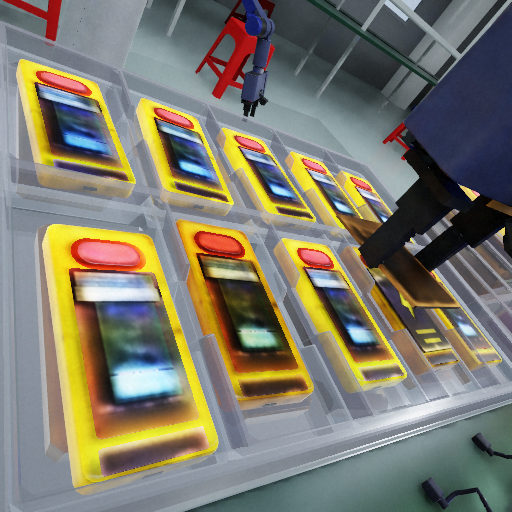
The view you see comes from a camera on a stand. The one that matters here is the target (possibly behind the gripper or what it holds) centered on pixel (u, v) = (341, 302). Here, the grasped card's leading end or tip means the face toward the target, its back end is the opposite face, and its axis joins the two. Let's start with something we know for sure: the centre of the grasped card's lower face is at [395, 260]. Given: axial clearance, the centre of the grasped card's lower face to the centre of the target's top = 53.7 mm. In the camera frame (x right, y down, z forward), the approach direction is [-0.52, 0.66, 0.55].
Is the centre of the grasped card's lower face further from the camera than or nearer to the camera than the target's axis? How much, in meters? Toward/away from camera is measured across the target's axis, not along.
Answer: 0.001 m nearer
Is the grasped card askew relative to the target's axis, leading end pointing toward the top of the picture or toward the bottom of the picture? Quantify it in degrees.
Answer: 5.9° down
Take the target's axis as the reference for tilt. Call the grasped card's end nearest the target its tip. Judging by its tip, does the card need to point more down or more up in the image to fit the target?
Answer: up
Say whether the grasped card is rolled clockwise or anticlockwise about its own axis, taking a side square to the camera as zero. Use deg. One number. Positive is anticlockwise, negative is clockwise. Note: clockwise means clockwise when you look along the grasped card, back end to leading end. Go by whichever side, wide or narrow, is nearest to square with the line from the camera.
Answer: -28.5
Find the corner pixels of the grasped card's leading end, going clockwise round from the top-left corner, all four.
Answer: [335, 215], [381, 225], [459, 309], [413, 308]
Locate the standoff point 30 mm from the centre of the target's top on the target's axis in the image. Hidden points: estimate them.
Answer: [368, 277]
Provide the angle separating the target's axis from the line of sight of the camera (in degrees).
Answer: 60.2
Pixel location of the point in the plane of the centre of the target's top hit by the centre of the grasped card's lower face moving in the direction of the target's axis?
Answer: [344, 306]
